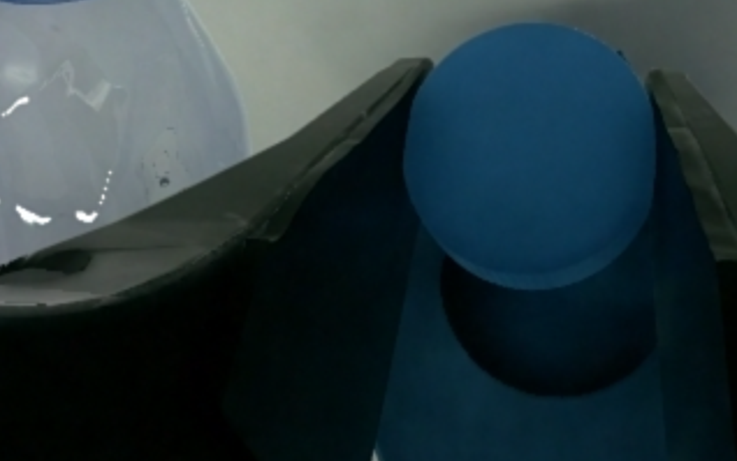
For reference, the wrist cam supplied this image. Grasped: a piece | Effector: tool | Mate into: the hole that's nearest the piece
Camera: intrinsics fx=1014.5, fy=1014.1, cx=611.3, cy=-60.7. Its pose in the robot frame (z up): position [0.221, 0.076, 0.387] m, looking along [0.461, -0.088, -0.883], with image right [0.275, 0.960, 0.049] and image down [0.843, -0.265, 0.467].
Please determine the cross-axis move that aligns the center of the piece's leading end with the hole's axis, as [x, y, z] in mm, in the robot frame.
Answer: [4.9, 3.8, 5.6]
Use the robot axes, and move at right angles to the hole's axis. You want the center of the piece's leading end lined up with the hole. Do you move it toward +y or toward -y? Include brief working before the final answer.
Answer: Move to the right ≈ 6.4 mm, along [0.45, 0.88, 0.14]
Move away from the viewer ≈ -5.4 mm, along [-0.38, 0.33, -0.86]
y: 6.4 × 0.88 + -5.4 × 0.33 = 3.9 mm
Answer: +y
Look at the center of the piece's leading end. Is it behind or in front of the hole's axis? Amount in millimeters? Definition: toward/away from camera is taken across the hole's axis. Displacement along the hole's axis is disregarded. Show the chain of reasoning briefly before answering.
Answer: Leading end at [537, 162], hole at [560, 268]
Gap along the axis ≈ 26.6 mm
Pushed straight in, it lands at [527, 225]
Its miss has a component of 35.2 px away from the viewer
Scale that way ≈ 6.51 px/mm
Offset = 35.2 / 6.51 = 5.4 mm
Answer: behind, 5.4 mm
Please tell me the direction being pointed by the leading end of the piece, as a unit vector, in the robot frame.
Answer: [0.79, -0.17, -0.59]
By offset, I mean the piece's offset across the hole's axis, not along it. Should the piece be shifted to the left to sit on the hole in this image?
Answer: No
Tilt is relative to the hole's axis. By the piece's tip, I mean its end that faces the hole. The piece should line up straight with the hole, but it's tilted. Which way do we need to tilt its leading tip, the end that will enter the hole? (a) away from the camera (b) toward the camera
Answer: b
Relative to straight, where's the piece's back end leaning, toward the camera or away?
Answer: It's leaning toward the camera.
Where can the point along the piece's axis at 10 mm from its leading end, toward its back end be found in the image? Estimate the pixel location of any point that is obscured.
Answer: [530, 143]
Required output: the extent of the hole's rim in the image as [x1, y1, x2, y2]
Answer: [439, 154, 677, 397]
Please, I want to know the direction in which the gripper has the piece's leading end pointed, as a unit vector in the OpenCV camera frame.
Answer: [0.02, 0.44, 0.90]
